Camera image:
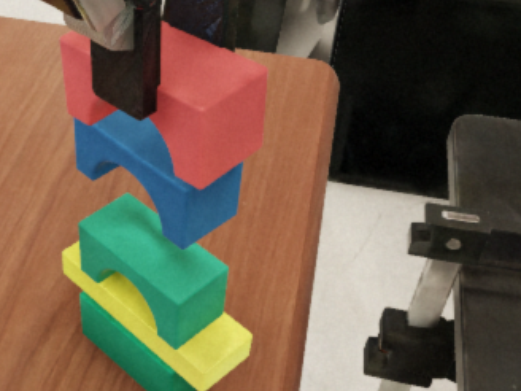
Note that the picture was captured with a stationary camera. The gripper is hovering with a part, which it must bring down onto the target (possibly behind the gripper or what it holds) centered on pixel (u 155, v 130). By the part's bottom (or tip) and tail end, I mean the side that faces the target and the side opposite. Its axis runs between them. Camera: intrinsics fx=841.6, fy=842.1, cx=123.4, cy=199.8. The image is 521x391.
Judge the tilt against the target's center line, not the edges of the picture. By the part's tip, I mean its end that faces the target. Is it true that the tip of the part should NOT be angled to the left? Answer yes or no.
no

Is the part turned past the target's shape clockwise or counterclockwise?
counterclockwise

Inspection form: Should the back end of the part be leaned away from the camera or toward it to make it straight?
The back end should be leaned 2.4° toward the camera.

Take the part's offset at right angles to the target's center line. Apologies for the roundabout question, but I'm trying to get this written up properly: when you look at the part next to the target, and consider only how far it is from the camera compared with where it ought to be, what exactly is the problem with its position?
It's too close to the camera

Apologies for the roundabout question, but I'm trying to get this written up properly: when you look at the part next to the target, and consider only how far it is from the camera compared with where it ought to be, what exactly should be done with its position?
Move it farther from the camera

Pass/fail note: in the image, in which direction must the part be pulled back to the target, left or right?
Left
